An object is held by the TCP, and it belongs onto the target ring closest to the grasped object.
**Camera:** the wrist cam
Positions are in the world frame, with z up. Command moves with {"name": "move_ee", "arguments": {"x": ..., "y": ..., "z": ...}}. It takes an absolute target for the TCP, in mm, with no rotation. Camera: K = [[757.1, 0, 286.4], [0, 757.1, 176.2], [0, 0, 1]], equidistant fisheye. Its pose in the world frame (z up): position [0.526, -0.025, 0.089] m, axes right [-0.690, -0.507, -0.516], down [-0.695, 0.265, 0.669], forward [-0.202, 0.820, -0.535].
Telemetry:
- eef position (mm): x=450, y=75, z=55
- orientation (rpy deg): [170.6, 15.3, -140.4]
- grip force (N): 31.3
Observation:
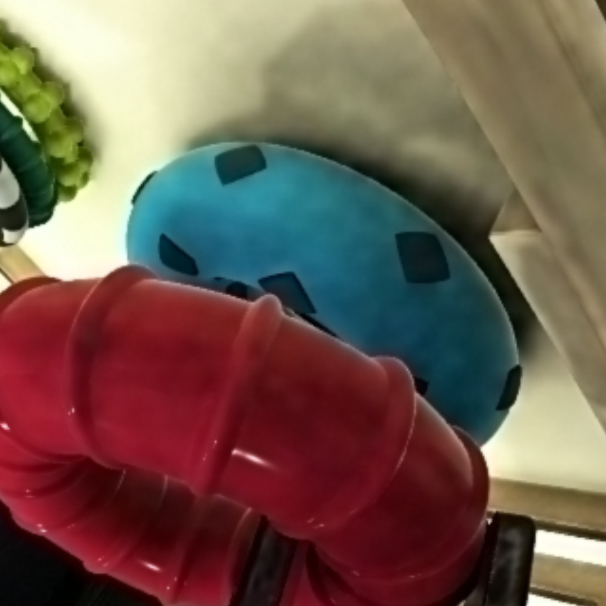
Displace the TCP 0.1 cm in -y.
{"name": "move_ee", "arguments": {"x": 450, "y": 74, "z": 55}}
